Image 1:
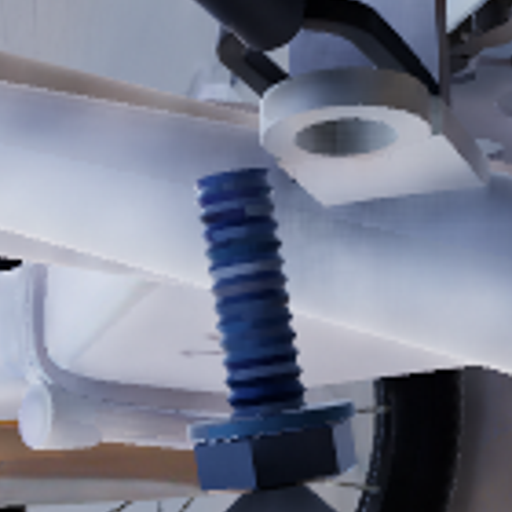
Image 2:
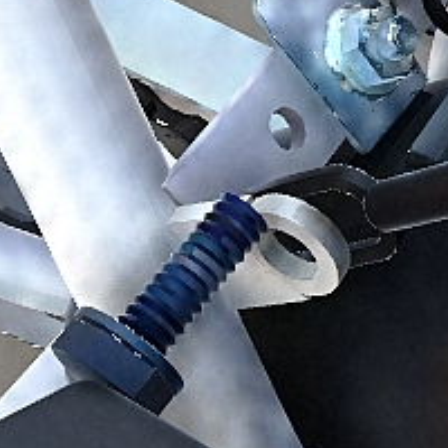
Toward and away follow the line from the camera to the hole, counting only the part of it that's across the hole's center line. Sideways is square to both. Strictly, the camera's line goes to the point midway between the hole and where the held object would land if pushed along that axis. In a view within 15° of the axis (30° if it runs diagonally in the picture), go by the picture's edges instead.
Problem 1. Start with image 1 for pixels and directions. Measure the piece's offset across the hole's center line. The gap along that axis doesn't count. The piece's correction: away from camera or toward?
Toward the camera.
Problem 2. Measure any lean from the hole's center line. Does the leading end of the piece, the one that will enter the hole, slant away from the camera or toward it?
toward
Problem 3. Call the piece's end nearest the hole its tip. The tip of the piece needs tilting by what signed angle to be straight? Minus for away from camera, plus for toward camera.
-11.0°
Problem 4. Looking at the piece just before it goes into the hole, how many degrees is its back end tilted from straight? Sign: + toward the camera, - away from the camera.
-11.0°
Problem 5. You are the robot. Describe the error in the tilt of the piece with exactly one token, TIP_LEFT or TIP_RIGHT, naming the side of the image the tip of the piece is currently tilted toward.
TIP_LEFT
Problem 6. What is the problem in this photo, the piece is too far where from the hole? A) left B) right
A
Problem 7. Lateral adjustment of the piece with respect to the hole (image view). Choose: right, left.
Right
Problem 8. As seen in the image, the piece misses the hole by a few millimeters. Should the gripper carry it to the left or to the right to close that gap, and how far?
To the right, 8.1 mm
